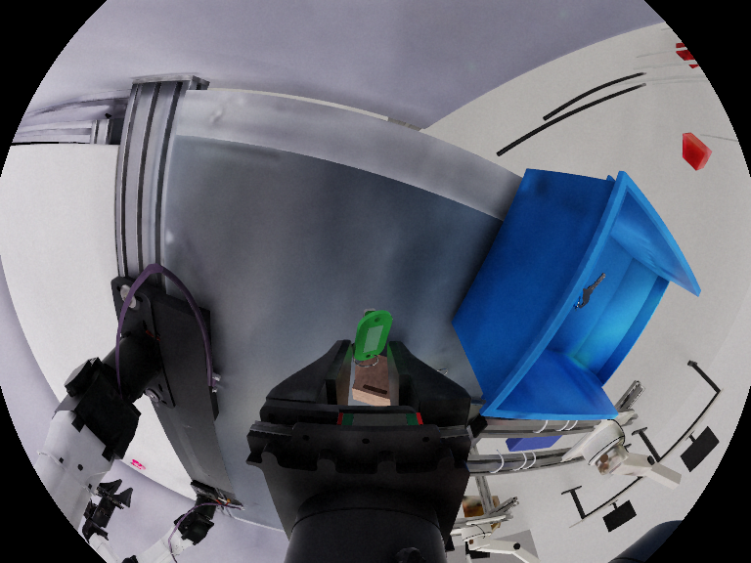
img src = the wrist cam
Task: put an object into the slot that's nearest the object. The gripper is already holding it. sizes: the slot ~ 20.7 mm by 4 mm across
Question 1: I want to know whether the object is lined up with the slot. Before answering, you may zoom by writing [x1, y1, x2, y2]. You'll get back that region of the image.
[310, 290, 420, 400]
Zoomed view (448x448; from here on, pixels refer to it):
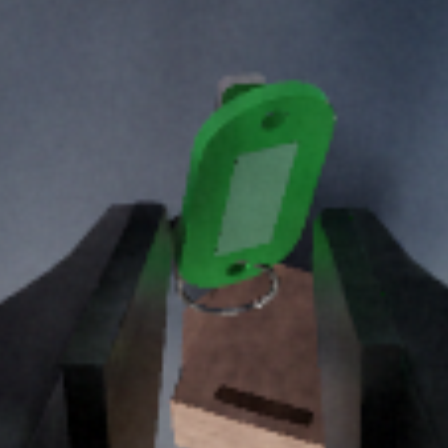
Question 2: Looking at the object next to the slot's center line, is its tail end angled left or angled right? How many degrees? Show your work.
Leading end at (222, 313)
50 mm back along its center line: (259, 140)
If it were straight, that would be at (215, 145)
The difference has a component of 43.9 px right
At about 6.86 px/mm, that's 43.9 / 6.86 = 6.4 mm
Its tail end leans asin(6.4 / 50) = 7° that way, so its leading end points left
=> Right, 7°
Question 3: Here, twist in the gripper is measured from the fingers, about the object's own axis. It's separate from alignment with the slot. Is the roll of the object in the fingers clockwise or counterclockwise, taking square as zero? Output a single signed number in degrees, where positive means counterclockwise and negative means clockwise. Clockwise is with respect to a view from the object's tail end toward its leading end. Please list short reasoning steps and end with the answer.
Across its leading end, its midline runs from (195, 313) to (248, 313)
Square in the fingers, that would run from (195, 311) to (248, 315)
So it's rolled about 4° counterclockwise
=> 4
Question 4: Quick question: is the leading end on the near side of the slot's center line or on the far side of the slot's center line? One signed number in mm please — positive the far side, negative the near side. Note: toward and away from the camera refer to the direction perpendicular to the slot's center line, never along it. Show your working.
Leading end at (222, 313), slot at (263, 406)
Gap along the axis ≈ 31.6 mm
Pushed straight in, it lands at (225, 386)
Its miss has a component of 19.9 px to the far side
Scale that way ≈ 4.38 px/mm
Offset = 19.9 / 4.38 = 4.5 mm
=> 4.5
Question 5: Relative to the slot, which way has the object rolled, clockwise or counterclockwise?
Counterclockwise
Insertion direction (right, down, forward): [-0.01, 0.73, 0.68]
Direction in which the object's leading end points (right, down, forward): [-0.14, 0.74, 0.65]
